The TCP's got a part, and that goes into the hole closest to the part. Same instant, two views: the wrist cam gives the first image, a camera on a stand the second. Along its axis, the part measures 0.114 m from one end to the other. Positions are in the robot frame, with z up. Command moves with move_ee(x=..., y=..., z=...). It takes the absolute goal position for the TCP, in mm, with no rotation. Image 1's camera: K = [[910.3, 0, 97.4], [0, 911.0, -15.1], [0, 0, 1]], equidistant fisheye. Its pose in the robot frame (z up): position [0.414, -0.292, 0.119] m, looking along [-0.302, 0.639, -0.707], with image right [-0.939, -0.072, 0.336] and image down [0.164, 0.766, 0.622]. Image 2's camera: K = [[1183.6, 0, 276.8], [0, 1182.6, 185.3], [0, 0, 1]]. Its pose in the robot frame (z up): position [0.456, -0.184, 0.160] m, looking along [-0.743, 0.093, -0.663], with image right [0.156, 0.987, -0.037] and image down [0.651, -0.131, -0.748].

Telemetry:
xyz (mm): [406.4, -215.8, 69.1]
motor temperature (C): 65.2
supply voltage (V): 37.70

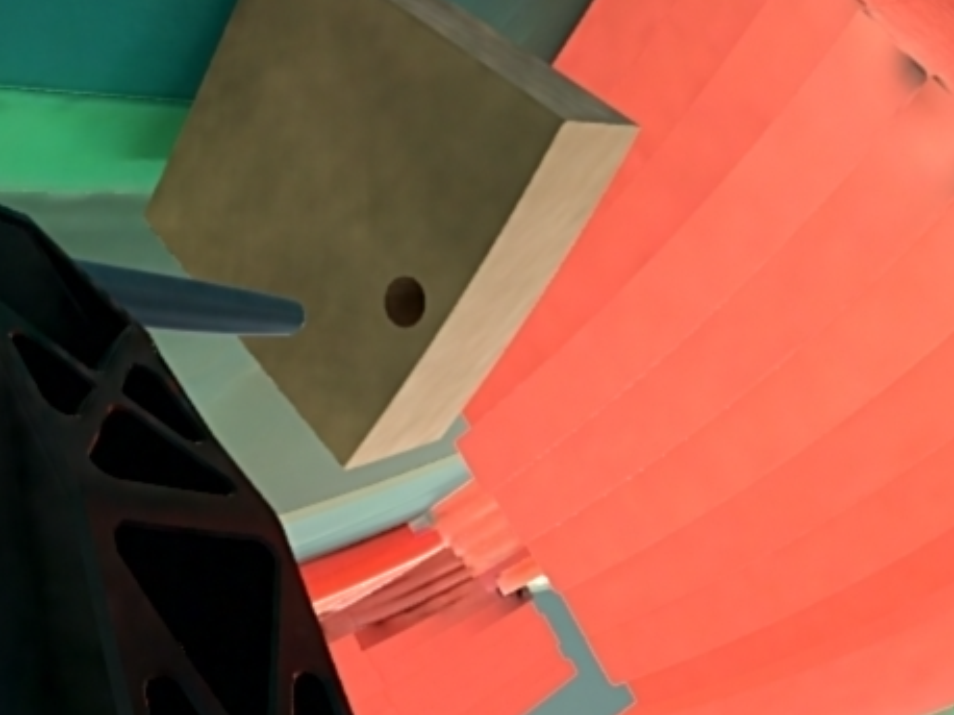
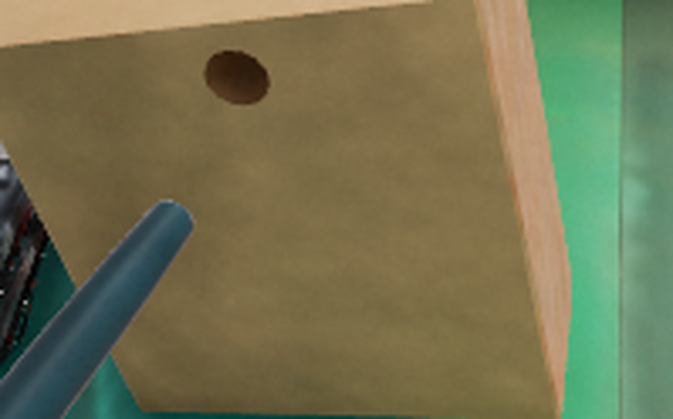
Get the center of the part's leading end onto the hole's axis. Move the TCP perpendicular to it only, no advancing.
move_ee(x=406.3, y=-216.0, z=69.2)
